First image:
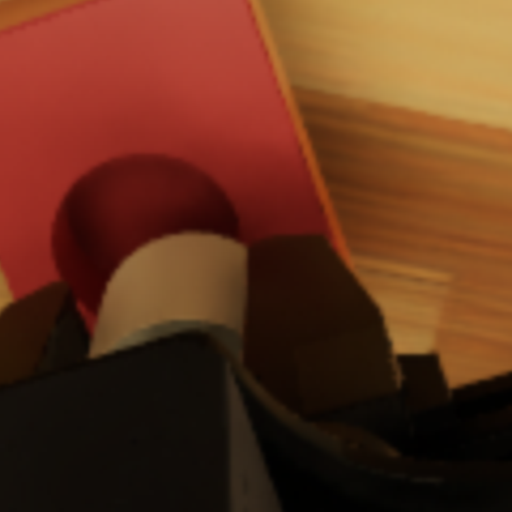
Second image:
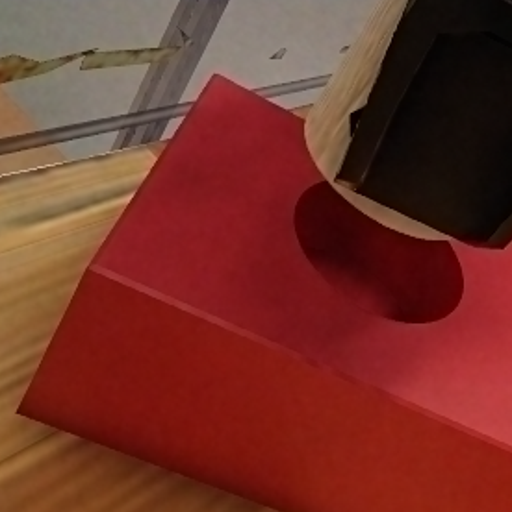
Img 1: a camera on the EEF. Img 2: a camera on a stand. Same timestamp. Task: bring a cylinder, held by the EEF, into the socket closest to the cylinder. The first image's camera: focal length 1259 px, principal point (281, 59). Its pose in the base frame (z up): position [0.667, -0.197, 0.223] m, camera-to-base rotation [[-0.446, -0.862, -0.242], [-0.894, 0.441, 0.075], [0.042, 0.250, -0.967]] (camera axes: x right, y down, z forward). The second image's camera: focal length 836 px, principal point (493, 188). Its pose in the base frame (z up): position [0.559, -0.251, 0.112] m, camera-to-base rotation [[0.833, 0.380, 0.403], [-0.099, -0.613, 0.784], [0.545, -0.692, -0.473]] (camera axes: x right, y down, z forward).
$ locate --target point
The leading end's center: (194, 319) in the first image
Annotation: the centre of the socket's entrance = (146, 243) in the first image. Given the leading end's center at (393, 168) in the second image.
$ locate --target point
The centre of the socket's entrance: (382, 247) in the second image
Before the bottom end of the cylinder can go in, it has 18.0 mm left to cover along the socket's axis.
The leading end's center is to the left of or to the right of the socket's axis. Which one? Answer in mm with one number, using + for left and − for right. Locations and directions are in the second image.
5.5

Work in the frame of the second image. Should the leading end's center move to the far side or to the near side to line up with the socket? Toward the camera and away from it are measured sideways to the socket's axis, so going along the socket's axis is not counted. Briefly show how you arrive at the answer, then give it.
The second image: leading end at (393, 168), socket at (382, 247)
The first image: leading end at (194, 319), socket at (146, 243)
Let g be the gap along the axis, d the offset away from the second image's camera, and s the offset to the right in the second image
s ≈ -5.5 mm
In the second image it looks 10.0 mm out along the axis: 0.81 g + 0.59 d + 0.01 s = 10.0
In the first image it looks 8.9 mm across the axis (right is positive): -0.97 d - 0.26 s = 8.9
Solving: g = 18.0 mm, d = -7.7 mm
Final answer: far side
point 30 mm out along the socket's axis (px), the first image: (133, 326)
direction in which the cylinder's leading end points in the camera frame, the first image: [-0.03, -0.24, 0.97]
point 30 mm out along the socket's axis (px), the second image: (482, 110)
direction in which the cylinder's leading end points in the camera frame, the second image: [-0.55, 0.69, 0.46]
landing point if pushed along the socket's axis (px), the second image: (336, 251)
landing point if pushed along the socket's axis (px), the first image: (197, 269)

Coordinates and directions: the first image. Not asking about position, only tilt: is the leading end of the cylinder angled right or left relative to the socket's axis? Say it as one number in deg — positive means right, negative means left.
1

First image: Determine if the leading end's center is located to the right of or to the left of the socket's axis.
right

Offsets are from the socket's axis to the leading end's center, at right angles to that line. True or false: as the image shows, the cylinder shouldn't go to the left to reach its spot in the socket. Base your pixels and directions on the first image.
False
